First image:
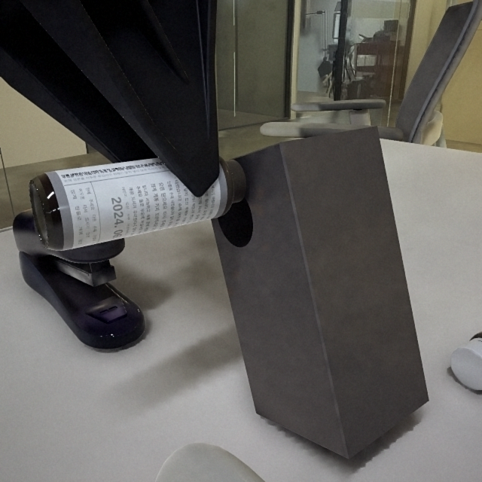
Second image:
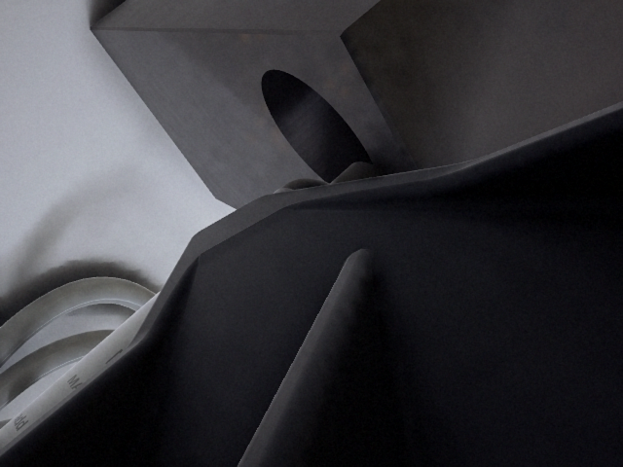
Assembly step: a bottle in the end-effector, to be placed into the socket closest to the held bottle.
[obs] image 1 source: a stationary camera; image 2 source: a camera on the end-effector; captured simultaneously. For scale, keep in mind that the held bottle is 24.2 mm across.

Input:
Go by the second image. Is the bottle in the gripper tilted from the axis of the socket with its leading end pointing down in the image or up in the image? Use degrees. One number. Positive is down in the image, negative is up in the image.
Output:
0
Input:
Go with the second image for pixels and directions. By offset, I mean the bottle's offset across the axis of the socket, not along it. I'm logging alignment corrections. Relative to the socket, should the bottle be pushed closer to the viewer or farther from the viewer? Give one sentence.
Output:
It should be pushed farther from the viewer.
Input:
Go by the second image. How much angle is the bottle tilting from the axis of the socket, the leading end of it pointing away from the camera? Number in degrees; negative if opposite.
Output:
2
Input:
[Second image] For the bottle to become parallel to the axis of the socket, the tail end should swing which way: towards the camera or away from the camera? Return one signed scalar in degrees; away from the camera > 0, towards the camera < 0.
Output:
2
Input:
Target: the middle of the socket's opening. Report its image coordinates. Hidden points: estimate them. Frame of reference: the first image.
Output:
(233, 216)
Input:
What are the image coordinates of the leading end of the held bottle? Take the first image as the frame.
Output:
(234, 181)
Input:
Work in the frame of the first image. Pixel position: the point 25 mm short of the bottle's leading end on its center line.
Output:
(174, 191)
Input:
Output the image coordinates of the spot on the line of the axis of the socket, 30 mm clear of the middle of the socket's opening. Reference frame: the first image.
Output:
(166, 234)
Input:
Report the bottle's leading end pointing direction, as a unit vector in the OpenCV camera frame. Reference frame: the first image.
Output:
[0.83, -0.21, 0.52]
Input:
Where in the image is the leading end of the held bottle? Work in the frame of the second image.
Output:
(389, 207)
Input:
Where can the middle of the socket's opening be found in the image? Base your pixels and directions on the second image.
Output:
(318, 139)
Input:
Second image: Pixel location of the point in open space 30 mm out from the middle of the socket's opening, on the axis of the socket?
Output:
(165, 273)
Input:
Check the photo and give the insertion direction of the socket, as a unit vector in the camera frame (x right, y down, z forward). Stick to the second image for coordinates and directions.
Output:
[0.71, -0.66, 0.25]
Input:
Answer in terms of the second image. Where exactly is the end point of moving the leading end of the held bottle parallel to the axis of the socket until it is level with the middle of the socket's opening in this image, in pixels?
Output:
(397, 199)
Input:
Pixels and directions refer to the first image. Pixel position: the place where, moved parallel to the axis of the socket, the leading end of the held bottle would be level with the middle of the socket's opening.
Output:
(237, 180)
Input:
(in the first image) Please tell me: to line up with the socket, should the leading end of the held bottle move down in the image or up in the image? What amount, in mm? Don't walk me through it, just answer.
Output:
13.4 mm down
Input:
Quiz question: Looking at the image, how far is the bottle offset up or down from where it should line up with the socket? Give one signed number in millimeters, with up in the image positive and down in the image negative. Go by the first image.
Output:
+13.4 mm
